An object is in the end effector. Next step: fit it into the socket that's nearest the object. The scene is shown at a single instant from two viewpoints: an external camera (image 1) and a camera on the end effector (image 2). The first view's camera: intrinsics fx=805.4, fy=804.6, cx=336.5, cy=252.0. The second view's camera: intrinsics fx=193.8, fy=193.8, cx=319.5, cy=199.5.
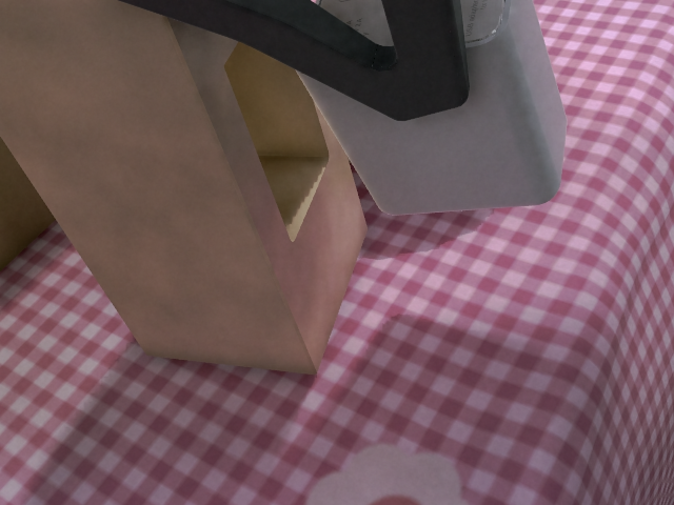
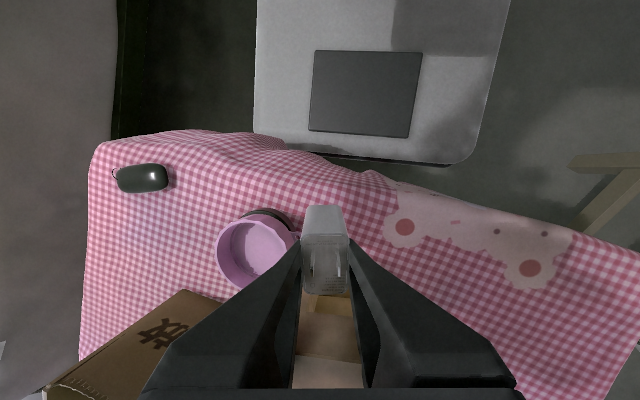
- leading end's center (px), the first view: (349, 108)
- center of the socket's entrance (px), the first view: (285, 118)
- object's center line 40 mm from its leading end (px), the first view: (540, 81)
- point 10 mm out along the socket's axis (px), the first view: (329, 118)
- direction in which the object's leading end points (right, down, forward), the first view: [-0.89, 0.04, 0.46]
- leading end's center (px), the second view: (325, 269)
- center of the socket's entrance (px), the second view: (333, 288)
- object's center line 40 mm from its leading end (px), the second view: (324, 216)
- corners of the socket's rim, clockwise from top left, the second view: (317, 269), (354, 271), (356, 316), (304, 311)
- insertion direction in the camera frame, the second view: [0.01, 0.99, 0.17]
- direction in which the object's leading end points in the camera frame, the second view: [0.02, 0.95, 0.32]
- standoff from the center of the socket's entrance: 12.1 mm
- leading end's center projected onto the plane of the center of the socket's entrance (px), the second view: (325, 285)
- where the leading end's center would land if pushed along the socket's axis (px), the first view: (296, 108)
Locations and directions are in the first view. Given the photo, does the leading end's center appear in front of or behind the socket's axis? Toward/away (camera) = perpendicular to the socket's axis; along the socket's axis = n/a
behind
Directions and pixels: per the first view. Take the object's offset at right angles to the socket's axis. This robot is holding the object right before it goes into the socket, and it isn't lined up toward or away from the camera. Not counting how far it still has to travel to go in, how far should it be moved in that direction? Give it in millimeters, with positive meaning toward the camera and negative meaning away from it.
+6.1 mm
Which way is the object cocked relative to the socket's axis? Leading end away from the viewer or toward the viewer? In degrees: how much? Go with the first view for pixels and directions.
away, 6.0°
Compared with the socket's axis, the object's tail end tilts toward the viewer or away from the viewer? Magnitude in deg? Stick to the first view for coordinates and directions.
toward, 6.0°
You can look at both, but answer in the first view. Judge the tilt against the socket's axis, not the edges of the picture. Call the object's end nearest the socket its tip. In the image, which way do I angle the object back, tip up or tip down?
Tip up
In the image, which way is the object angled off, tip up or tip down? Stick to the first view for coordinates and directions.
Tip down
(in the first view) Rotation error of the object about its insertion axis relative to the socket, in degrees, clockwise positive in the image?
-8.1
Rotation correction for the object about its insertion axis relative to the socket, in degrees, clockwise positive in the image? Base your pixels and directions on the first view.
+8.1
